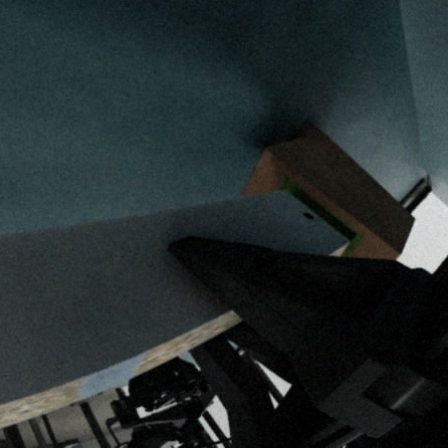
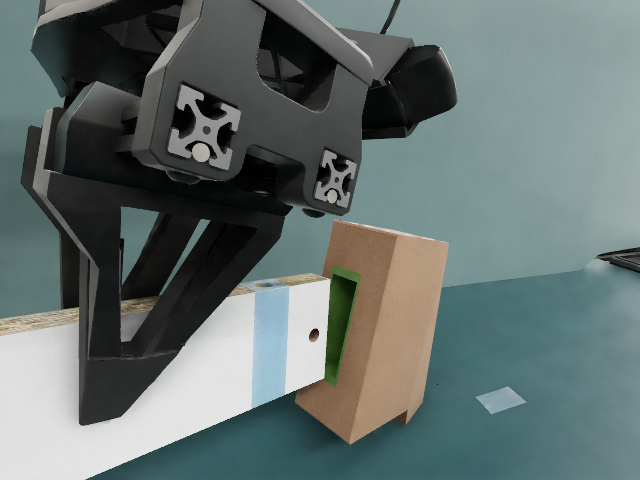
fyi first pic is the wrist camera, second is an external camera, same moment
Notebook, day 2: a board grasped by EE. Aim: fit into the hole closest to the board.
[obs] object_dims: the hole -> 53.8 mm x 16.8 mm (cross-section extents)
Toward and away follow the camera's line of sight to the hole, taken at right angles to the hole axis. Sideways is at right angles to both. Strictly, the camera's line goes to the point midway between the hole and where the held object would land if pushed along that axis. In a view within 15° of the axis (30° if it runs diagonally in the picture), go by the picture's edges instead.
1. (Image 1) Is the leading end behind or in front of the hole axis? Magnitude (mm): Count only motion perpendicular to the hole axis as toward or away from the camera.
in front, 1.5 mm
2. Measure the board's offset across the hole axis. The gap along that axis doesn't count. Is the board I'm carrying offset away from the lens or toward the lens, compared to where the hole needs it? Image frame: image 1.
It's offset toward the lens.
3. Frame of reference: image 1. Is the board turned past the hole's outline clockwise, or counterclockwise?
counterclockwise
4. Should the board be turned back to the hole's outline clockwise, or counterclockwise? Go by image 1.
clockwise
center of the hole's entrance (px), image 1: (317, 217)
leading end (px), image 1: (310, 224)
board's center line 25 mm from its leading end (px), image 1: (288, 232)
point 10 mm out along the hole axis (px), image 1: (310, 222)
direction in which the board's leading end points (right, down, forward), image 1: [0.58, -0.03, 0.82]
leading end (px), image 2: (317, 324)
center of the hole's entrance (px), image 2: (334, 325)
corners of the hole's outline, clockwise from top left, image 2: (333, 273), (357, 282), (335, 378), (313, 364)
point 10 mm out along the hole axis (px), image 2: (322, 327)
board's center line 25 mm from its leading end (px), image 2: (278, 335)
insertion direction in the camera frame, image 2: [0.66, 0.07, 0.75]
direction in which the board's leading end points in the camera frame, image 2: [0.74, -0.05, 0.67]
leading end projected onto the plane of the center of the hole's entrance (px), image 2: (333, 322)
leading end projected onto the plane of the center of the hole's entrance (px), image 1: (319, 217)
